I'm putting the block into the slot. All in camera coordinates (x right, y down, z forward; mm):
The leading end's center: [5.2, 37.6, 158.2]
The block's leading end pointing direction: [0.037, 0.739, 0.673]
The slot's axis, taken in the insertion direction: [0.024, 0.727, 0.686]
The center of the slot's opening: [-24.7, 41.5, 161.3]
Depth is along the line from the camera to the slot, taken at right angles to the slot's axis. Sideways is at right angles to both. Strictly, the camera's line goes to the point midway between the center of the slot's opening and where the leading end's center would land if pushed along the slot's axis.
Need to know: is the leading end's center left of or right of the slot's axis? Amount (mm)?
29.8 mm right
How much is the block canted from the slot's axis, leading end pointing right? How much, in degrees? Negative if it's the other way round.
1
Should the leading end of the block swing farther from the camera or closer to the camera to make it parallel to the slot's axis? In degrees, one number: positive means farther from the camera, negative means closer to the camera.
1
